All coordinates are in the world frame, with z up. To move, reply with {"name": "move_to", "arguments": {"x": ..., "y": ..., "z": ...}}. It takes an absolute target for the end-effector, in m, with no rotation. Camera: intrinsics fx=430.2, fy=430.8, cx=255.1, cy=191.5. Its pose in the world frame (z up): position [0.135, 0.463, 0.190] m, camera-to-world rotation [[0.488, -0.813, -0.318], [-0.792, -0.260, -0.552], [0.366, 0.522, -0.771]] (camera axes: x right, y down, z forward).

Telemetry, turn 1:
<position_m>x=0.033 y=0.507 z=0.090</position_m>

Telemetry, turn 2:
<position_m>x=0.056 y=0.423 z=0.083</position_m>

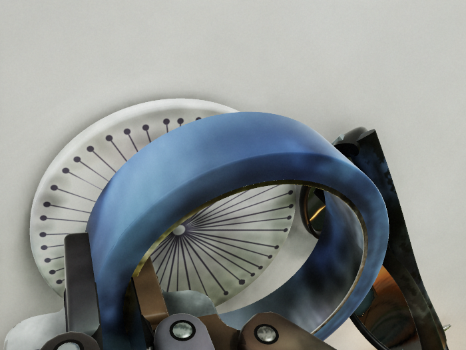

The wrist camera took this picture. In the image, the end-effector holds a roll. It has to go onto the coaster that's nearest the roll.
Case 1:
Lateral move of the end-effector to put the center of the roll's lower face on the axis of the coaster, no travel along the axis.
{"name": "move_to", "arguments": {"x": 0.040, "y": 0.430, "z": 0.083}}
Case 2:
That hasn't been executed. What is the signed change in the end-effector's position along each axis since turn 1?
x=0.023 y=-0.084 z=-0.007
